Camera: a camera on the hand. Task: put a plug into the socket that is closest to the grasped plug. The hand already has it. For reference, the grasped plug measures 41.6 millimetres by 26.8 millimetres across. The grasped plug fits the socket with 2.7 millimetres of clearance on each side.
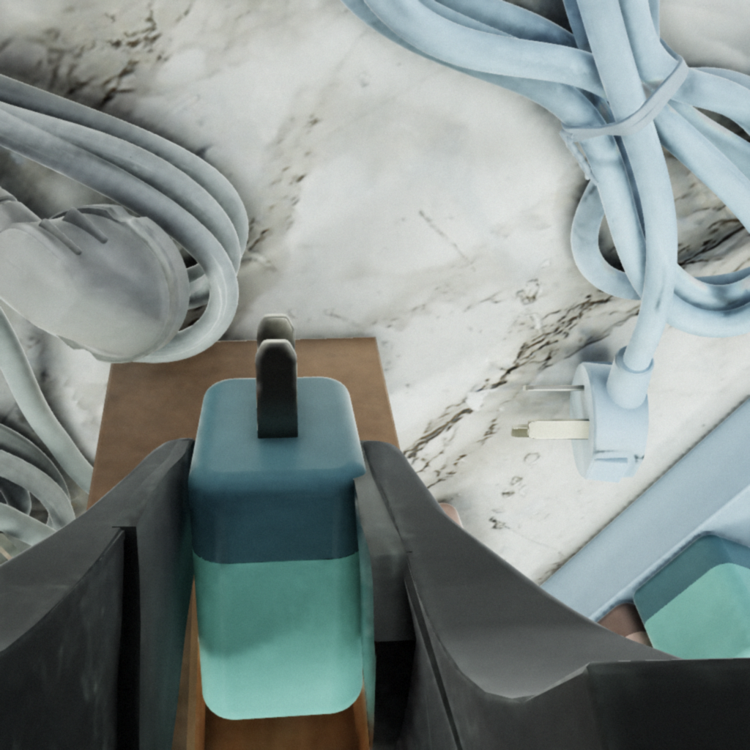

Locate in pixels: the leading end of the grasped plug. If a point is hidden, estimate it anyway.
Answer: [282, 642]

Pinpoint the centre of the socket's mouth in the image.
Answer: [279, 658]

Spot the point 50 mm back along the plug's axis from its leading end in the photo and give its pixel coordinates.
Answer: [276, 395]

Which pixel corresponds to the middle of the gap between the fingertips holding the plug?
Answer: [279, 436]

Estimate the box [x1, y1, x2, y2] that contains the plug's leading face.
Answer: [205, 574, 360, 729]

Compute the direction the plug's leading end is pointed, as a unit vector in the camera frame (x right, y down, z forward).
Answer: [-0.02, 0.93, 0.37]

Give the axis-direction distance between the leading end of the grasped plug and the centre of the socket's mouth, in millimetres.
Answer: 12 mm

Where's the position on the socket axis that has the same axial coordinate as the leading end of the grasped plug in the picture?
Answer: [279, 624]

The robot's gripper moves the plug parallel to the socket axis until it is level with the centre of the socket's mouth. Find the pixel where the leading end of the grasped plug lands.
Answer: [282, 676]

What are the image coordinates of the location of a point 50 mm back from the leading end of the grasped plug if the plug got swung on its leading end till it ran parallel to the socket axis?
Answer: [281, 453]

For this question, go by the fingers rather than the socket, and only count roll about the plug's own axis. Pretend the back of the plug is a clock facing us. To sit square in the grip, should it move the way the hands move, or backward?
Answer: It should move the way the hands move, 3.6°.

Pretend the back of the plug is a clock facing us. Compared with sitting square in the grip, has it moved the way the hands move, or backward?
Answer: It has moved backward, 3.6°.

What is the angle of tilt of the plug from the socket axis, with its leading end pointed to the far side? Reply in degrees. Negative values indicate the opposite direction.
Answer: -18.4

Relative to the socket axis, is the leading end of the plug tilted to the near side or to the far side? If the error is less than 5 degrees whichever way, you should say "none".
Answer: Near side

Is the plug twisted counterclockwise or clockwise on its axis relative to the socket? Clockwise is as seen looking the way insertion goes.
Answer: Clockwise

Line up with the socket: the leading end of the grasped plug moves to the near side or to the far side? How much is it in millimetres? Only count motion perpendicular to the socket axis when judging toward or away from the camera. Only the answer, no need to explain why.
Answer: Far side, 4 mm

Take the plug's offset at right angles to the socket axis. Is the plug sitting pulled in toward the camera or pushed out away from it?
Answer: Pulled in toward the camera, 4 mm.

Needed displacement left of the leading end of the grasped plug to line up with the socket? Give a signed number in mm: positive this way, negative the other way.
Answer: 1
